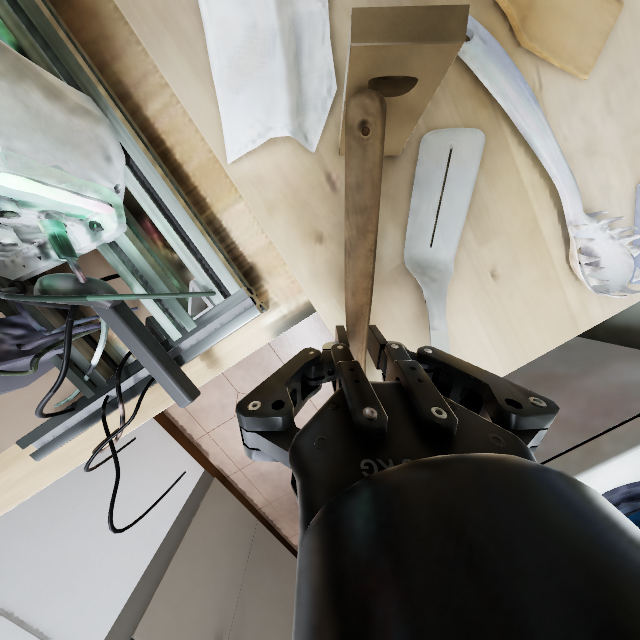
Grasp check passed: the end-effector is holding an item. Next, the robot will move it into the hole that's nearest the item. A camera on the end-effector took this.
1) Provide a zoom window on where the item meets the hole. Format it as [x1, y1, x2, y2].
[280, 70, 500, 290]
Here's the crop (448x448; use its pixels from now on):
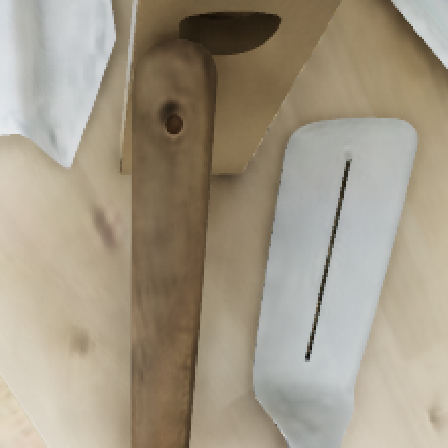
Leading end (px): (174, 53)
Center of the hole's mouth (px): (226, 34)
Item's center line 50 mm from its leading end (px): (167, 219)
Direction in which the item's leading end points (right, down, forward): [0.00, -0.98, -0.18]
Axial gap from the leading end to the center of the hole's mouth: 2.2 mm
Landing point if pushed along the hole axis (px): (174, 45)
